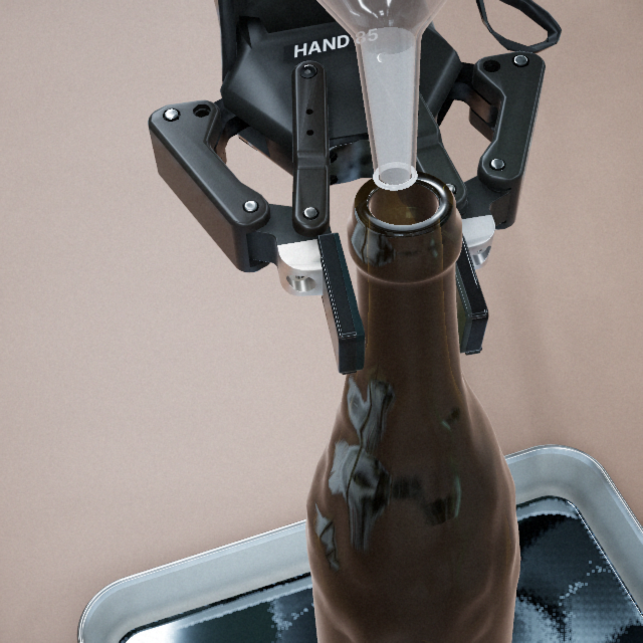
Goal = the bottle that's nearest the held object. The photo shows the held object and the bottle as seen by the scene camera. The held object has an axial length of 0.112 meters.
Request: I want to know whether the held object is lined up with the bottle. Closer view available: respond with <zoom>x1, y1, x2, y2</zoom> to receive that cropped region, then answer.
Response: <zoom>320, 10, 560, 250</zoom>
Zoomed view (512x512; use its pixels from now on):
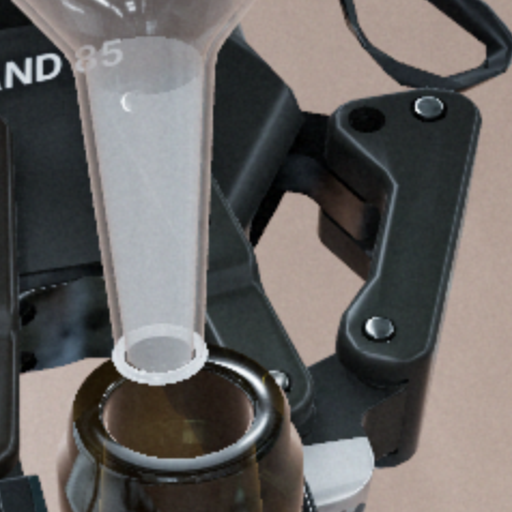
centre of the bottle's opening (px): (177, 407)
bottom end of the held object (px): (160, 359)
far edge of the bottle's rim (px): (176, 359)
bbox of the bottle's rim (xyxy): [101, 359, 254, 456]
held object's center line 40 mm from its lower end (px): (145, 85)
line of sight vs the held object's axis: 55°
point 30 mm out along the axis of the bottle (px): (174, 219)
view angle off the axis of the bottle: 50°
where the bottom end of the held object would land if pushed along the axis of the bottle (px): (161, 406)
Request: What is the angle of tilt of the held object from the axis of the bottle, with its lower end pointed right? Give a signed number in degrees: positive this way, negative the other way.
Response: 1
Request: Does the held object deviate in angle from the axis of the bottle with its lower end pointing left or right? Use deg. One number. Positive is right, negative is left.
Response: 1
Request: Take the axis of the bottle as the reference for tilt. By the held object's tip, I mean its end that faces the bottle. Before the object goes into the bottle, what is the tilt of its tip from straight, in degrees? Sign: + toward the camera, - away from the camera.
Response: +4°
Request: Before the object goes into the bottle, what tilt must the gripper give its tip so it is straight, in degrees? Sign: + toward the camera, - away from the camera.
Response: -4°
